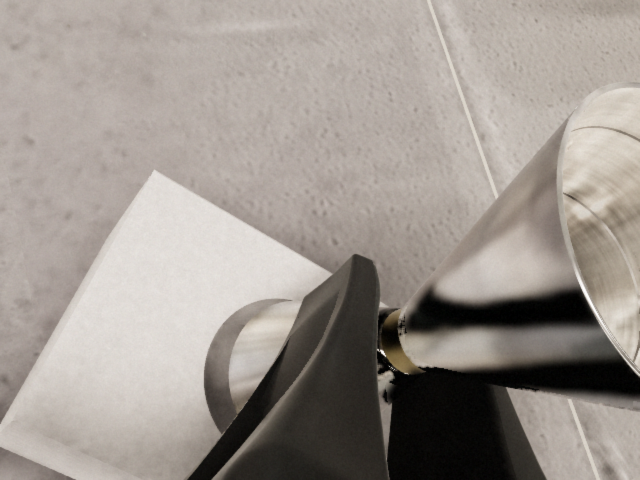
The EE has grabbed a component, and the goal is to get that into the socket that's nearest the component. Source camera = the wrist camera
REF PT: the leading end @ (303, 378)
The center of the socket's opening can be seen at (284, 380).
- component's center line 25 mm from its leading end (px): (351, 361)
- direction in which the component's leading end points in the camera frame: [-0.47, 0.32, 0.83]
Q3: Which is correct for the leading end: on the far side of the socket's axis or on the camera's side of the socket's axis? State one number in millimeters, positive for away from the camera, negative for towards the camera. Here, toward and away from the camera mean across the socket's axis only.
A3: 4
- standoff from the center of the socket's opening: 2 mm
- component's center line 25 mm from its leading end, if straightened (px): (351, 361)
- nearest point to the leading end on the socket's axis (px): (287, 379)
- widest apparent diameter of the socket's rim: 171 px
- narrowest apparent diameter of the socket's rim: 151 px
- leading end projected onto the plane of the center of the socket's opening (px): (299, 379)
